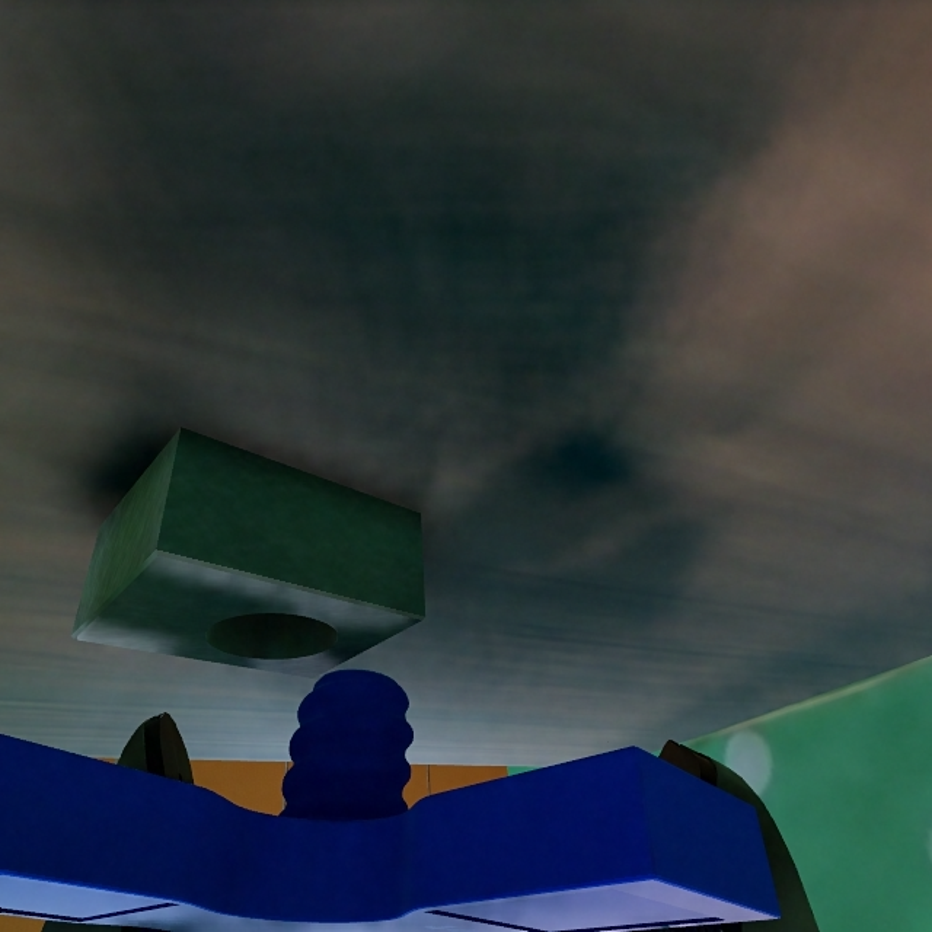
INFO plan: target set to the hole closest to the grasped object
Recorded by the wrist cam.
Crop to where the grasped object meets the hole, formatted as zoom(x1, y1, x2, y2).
zoom(100, 372, 660, 932)
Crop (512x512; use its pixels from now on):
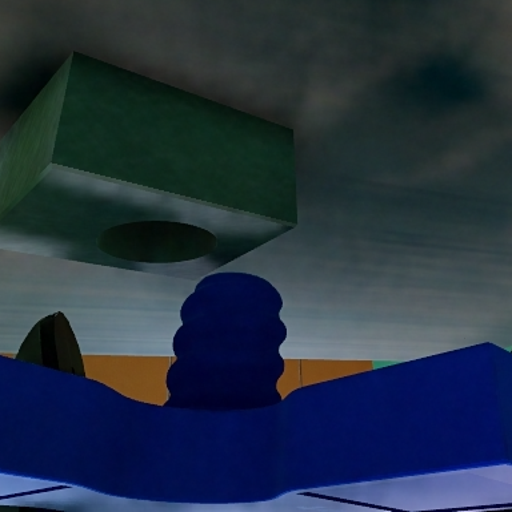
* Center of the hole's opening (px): x=158, y=243
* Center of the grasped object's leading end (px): x=238, y=287
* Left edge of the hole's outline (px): x=96, y=243
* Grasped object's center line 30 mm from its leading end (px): x=218, y=450
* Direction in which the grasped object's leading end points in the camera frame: [0.02, -0.76, 0.65]
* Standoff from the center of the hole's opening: 5.4 mm
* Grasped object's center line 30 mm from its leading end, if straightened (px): x=236, y=452
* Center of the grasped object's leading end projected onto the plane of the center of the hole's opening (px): x=238, y=262
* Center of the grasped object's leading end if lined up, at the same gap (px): x=155, y=271

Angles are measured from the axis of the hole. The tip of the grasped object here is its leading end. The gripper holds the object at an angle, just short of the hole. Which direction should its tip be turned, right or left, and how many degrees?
Left, 6 degrees

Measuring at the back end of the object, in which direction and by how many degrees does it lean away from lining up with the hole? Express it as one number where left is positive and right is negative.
+6°

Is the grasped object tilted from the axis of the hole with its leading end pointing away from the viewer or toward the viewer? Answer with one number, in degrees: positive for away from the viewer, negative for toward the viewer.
5

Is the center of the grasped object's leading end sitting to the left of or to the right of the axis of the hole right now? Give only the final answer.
Right

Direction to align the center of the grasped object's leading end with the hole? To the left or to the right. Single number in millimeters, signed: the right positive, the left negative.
-16.3

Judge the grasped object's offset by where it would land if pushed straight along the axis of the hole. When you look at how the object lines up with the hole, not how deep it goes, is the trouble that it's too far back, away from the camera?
Yes

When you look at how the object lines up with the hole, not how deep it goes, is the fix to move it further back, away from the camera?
No
